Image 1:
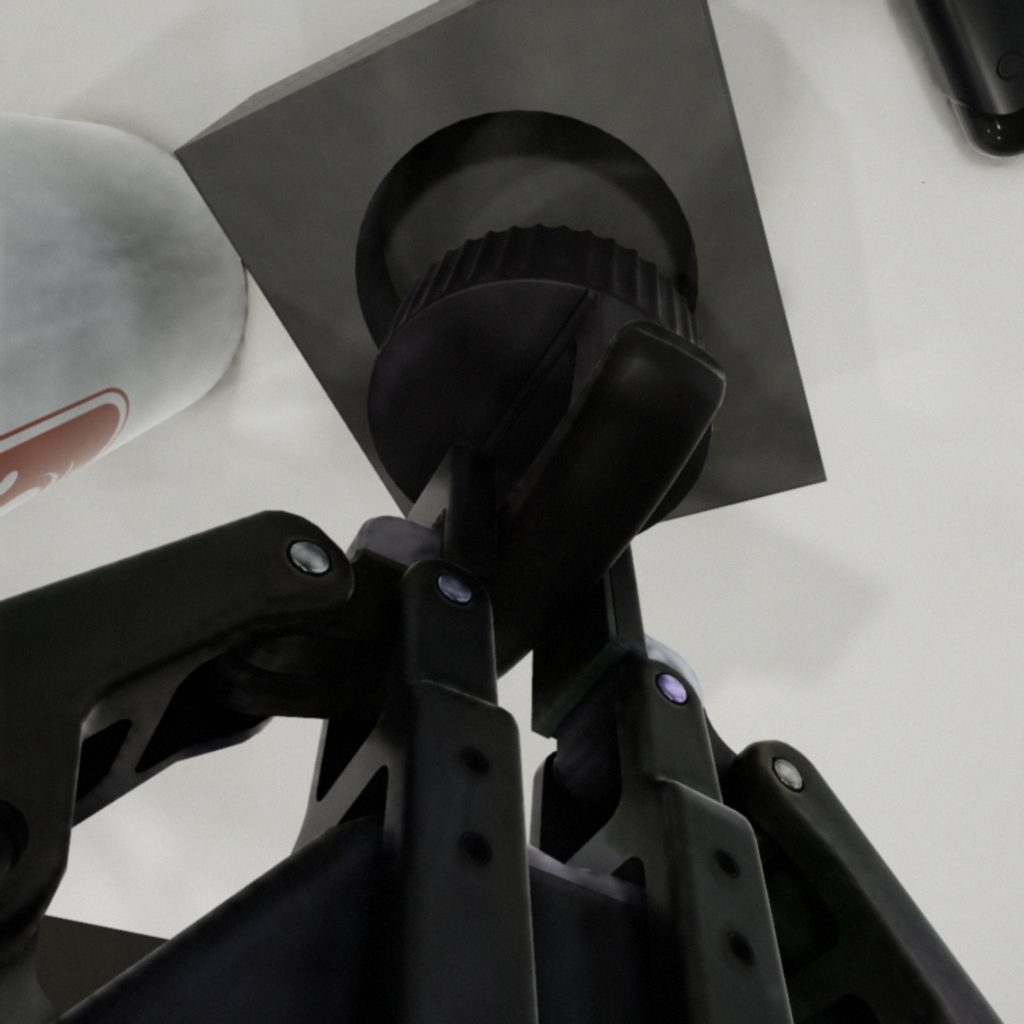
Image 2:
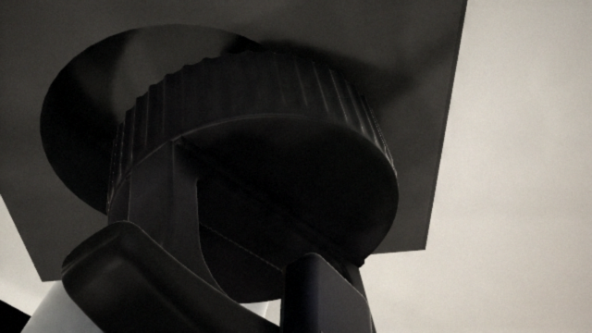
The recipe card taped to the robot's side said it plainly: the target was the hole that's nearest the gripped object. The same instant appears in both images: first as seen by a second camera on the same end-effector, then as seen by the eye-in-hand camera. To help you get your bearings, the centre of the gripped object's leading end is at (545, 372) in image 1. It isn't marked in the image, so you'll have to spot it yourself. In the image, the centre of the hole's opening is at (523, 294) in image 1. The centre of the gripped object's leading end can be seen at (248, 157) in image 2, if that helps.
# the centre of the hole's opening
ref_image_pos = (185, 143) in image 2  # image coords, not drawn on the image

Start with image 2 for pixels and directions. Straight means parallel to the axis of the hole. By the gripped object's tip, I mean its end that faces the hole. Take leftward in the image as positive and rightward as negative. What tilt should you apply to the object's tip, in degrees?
-4°
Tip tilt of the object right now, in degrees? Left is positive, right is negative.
+4°
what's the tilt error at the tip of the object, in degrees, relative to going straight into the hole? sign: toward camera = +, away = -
+2°
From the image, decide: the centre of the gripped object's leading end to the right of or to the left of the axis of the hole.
Right
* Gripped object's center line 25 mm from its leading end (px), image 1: (534, 445)
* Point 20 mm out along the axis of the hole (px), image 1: (513, 338)
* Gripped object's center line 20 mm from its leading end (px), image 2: (256, 216)
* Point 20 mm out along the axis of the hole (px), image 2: (182, 198)
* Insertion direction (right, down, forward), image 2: [-0.09, -0.70, 0.71]
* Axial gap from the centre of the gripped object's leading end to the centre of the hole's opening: 5.9 mm
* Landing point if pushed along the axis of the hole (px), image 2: (247, 141)
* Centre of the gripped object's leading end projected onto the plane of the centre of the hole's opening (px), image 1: (547, 359)
